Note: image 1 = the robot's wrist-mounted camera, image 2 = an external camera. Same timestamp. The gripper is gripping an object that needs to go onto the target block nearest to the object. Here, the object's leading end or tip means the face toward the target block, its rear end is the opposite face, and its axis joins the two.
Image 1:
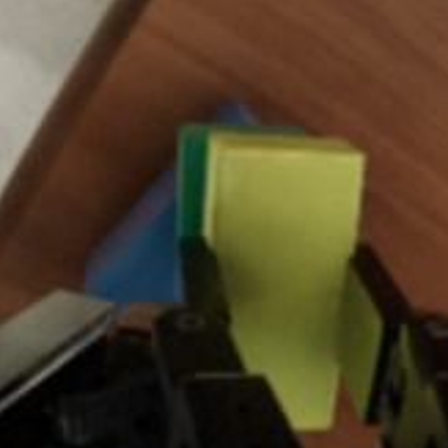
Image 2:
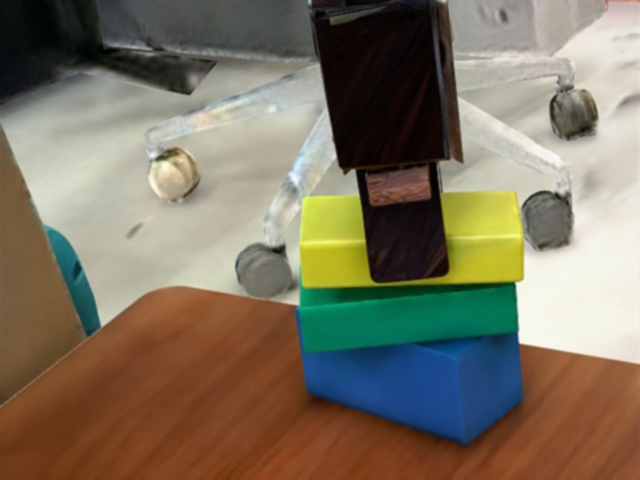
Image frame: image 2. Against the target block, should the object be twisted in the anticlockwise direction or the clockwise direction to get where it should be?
anticlockwise
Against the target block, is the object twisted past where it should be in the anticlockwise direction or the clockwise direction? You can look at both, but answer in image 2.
clockwise
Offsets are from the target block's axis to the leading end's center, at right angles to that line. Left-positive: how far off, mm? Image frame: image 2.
-2.2 mm
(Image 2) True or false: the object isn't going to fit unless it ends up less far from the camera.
False
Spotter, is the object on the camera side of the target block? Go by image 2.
Yes
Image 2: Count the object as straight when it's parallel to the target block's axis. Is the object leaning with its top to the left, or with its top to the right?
Top to the right
